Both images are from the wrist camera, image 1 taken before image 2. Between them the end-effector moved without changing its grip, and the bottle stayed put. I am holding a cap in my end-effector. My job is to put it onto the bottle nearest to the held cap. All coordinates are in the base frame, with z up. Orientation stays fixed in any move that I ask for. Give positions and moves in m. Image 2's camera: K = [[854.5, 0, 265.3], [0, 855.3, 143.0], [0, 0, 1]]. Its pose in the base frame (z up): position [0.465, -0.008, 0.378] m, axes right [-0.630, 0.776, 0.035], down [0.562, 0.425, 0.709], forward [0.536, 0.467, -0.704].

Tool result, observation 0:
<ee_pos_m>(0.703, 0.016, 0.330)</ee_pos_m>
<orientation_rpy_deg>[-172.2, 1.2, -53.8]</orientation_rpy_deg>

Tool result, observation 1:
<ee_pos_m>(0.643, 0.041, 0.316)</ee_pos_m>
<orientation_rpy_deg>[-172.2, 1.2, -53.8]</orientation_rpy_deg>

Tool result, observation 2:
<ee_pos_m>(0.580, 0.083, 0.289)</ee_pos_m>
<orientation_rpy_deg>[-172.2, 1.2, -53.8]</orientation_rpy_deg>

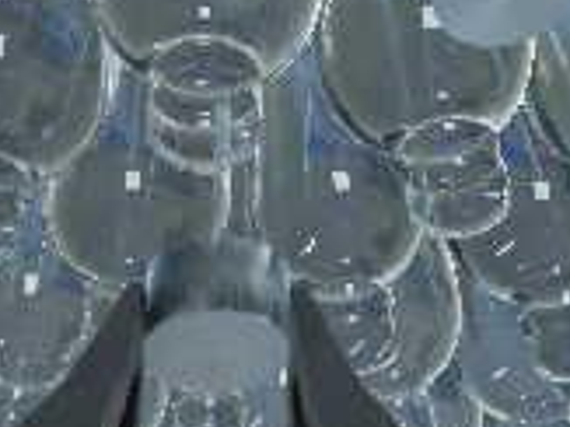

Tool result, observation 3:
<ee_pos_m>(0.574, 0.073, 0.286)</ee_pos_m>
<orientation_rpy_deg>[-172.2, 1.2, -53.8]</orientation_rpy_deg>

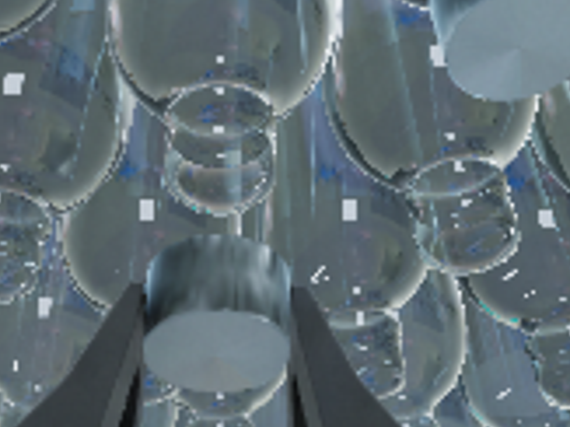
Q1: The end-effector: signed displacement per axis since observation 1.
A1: (-0.069, 0.032, -0.030)
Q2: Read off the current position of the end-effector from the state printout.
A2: (0.574, 0.073, 0.286)
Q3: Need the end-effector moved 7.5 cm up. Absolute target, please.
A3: (0.574, 0.073, 0.361)
